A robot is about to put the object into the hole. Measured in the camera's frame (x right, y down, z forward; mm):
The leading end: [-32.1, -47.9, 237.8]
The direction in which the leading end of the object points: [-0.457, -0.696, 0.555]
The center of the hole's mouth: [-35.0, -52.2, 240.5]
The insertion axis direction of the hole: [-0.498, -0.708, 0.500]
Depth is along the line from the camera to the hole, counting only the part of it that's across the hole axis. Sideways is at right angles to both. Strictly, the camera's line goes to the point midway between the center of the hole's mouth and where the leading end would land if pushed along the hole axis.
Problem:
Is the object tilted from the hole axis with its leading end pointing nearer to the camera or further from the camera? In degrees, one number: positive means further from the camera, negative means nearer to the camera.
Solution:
3.7
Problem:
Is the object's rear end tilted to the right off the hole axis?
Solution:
no
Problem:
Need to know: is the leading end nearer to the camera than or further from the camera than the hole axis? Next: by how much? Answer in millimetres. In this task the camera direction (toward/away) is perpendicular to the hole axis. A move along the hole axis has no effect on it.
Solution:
further, 0.3 mm
